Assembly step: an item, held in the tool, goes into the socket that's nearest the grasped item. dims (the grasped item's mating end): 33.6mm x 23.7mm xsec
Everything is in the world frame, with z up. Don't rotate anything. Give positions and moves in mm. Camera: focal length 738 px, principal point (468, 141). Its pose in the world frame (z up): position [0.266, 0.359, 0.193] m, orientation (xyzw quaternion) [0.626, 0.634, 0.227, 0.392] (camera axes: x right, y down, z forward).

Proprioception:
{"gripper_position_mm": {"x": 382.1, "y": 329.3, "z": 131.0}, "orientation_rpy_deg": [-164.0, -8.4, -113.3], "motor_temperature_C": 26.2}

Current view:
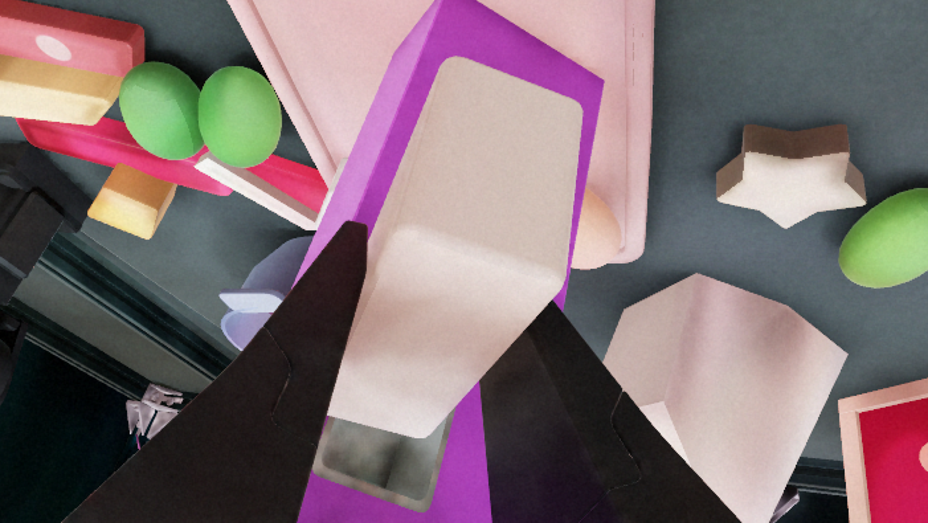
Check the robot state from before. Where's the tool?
{"x": 382.1, "y": 329.3, "z": 131.0}

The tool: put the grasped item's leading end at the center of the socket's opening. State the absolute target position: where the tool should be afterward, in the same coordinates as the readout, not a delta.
{"x": 404.6, "y": 328.1, "z": 135.1}
